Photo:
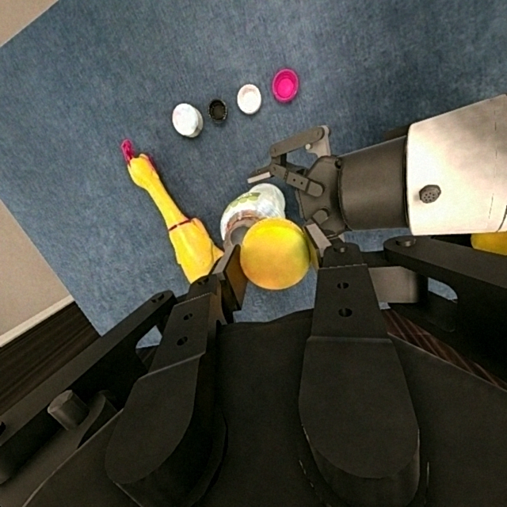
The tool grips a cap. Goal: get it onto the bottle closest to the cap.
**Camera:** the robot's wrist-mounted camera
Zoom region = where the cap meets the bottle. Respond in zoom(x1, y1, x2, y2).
zoom(190, 130, 400, 340)
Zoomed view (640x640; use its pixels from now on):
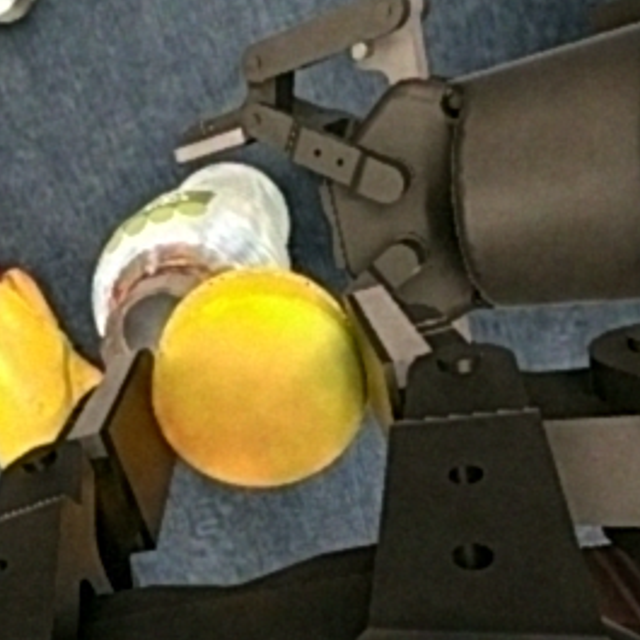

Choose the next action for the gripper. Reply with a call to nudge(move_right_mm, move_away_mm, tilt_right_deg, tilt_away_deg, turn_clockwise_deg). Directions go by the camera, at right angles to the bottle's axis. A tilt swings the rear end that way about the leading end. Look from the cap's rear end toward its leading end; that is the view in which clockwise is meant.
nudge(-20.1, 16.1, -4, 1, 0)

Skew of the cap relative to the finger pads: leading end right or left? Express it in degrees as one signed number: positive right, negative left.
0

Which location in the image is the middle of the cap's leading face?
[256, 362]

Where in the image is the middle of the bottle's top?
[164, 351]

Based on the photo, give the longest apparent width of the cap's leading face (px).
194

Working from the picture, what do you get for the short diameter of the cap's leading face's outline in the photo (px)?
178

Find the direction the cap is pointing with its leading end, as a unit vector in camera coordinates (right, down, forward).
[0.07, -0.40, 0.91]

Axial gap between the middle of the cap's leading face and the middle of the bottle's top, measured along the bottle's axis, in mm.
26.4 mm

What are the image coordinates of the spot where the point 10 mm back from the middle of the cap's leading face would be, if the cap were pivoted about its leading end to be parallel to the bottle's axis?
[253, 381]

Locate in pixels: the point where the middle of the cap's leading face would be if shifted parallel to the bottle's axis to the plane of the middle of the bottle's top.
[262, 322]
